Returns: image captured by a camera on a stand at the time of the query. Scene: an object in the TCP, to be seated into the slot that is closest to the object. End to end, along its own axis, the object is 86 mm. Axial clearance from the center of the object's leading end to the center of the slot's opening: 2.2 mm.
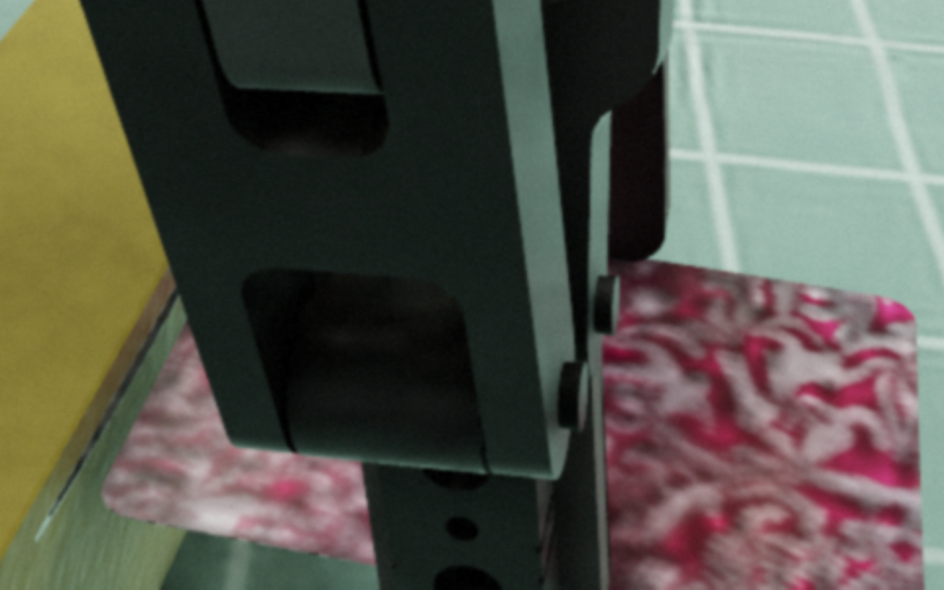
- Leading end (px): (176,338)
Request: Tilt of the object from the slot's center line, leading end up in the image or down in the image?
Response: Down
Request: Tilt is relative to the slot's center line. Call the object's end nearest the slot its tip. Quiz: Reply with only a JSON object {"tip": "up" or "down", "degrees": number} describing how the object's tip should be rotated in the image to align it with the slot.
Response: {"tip": "up", "degrees": 4}
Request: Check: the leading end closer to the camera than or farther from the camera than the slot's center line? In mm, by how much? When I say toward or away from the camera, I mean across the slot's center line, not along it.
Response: 3.3 mm farther
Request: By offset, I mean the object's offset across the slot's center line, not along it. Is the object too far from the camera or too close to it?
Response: Too far from the camera, by 3.3 mm.
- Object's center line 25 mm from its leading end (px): (379,374)
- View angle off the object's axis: 74°
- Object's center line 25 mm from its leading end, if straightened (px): (377,388)
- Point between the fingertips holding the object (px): (544,382)
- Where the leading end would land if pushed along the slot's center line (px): (159,334)
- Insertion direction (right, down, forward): [-0.96, -0.21, 0.16]
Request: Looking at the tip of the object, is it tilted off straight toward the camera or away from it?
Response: Away
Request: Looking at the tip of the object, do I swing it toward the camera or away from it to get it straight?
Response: Toward
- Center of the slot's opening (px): (149,341)
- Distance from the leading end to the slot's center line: 3.4 mm
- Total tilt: 4°
